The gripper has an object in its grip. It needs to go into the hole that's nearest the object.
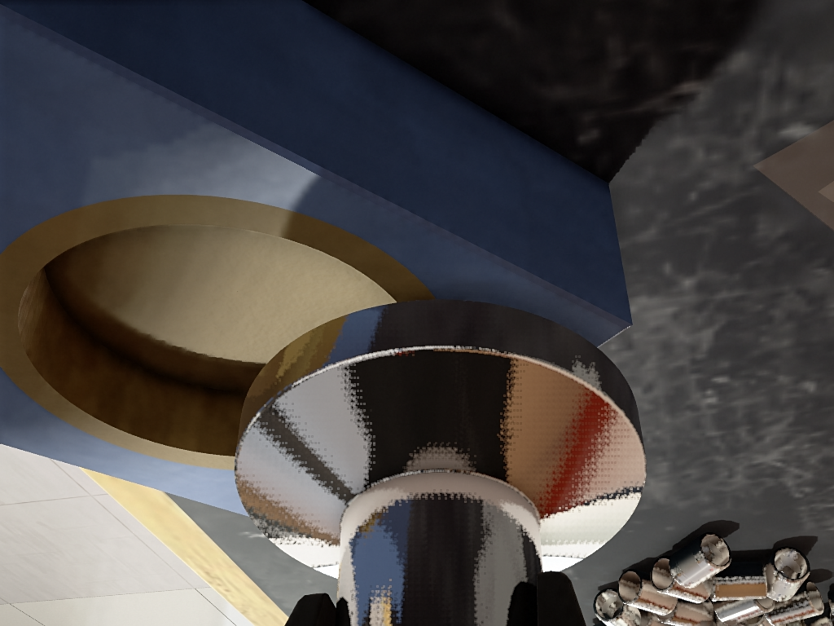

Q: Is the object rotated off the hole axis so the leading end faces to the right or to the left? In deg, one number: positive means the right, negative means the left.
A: 1

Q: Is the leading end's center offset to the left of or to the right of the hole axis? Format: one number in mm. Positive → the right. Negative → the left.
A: 32.9

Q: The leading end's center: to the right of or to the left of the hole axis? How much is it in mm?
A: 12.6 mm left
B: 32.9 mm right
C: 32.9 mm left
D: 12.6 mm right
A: B

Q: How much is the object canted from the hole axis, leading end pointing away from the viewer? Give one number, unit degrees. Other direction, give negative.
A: 9

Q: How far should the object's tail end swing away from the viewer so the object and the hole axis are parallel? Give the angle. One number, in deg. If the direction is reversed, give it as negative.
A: 9

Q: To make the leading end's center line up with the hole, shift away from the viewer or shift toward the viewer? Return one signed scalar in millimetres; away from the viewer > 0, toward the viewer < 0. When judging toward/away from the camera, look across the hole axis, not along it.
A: 8.0

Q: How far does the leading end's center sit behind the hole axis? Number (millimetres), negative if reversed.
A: -8.0

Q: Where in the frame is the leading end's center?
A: [439, 443]

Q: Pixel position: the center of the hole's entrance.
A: [225, 360]

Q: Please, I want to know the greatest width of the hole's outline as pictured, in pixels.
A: 407 px

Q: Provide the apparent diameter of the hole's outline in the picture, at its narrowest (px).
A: 226 px

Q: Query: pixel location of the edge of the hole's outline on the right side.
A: [421, 375]

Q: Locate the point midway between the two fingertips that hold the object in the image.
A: [440, 606]

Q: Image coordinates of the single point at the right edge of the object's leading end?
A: [631, 459]

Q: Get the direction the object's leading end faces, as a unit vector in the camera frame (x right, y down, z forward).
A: [0.01, -0.69, 0.73]

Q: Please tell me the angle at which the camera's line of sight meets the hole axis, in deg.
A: 56 degrees

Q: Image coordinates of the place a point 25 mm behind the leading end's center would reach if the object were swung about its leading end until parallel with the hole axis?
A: [440, 616]

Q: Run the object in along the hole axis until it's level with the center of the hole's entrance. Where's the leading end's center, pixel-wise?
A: [438, 347]
